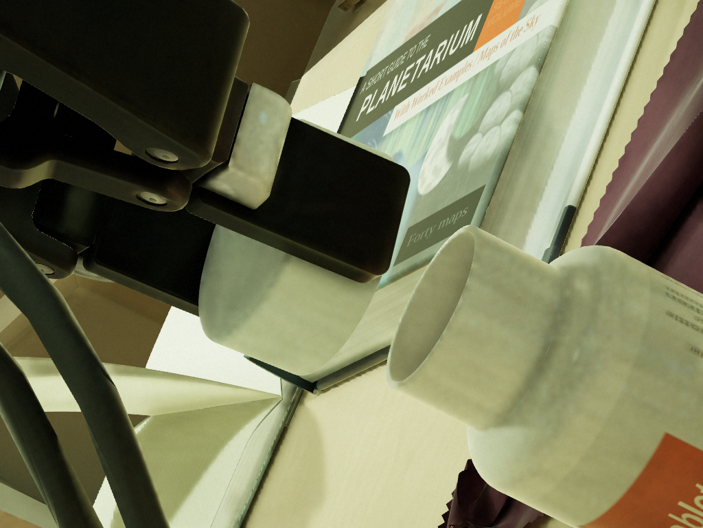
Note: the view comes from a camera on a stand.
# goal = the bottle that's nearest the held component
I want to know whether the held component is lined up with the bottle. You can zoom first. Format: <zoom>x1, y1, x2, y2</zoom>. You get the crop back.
<zoom>260, 140, 610, 490</zoom>
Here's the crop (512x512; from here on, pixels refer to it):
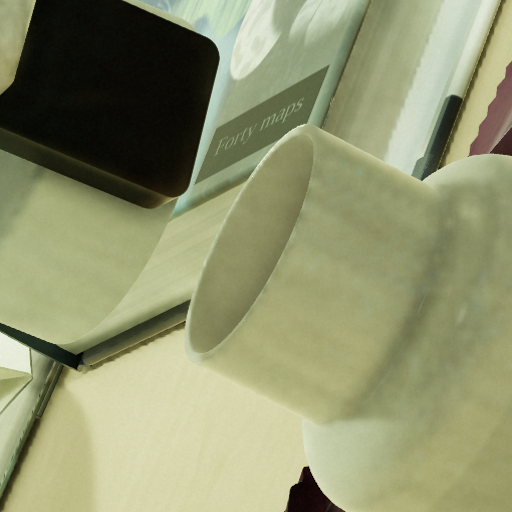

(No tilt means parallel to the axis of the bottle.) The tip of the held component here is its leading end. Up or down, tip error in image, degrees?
Up 4°

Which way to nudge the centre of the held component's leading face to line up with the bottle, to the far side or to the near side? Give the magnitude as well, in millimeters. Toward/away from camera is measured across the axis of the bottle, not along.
Near side, 2 mm

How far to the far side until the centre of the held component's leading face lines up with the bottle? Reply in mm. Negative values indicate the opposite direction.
-2

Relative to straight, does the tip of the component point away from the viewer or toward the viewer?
away

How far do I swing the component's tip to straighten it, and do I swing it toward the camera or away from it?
8°, toward the camera

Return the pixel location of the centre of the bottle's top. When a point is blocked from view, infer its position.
(249, 242)

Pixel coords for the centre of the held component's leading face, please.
(116, 180)

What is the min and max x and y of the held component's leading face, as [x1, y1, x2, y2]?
[32, 18, 206, 345]

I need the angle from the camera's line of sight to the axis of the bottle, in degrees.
75°

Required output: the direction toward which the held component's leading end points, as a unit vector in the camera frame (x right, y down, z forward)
[0.86, 0.35, 0.36]

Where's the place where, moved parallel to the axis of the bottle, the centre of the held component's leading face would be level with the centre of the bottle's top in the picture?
(243, 245)

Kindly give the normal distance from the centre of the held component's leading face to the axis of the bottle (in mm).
2 mm
